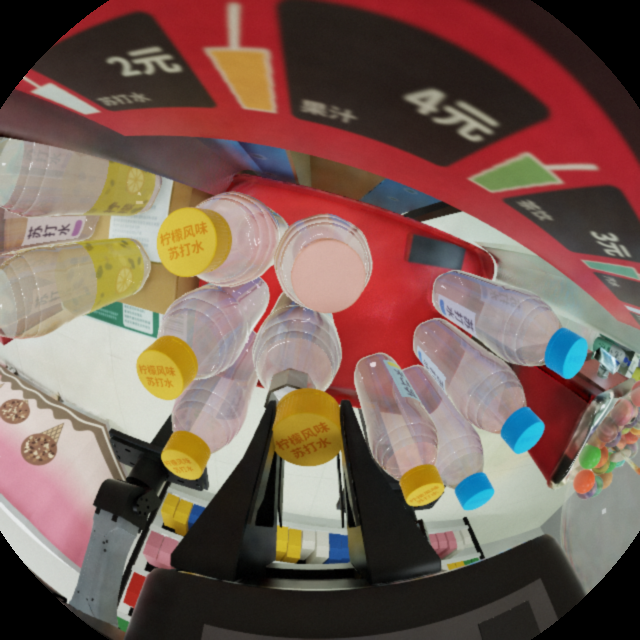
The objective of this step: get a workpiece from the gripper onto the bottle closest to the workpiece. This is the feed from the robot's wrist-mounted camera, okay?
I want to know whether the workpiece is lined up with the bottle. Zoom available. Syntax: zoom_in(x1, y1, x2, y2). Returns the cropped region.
zoom_in(240, 340, 380, 480)
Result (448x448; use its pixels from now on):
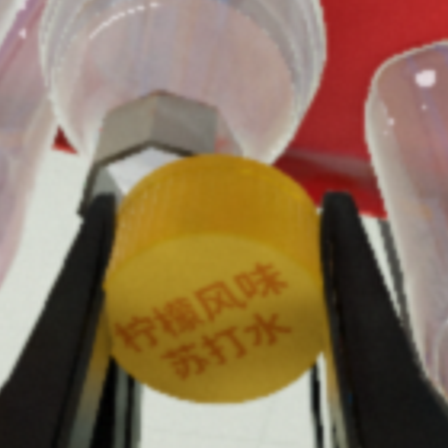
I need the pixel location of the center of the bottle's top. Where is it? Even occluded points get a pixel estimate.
(159, 211)
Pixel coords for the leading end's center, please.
(218, 246)
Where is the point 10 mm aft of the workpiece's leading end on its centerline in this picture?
(215, 287)
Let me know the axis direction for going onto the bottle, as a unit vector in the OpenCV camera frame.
[-0.02, -0.30, 0.95]
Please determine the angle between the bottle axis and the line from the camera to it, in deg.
36.7
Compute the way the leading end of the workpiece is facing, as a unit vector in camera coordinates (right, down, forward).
[-0.01, -0.23, 0.97]
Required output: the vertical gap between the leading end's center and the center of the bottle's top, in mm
7.4
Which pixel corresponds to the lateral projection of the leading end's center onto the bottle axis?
(155, 240)
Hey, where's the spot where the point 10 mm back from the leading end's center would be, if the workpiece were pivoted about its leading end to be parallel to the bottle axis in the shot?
(217, 291)
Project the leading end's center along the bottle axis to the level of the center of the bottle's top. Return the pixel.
(219, 216)
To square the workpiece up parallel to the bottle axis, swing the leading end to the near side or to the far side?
near side
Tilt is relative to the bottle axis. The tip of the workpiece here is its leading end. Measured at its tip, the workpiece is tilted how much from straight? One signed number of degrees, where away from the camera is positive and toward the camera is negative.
+4.1°
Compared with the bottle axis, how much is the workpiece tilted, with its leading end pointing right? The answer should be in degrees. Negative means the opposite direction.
1.1
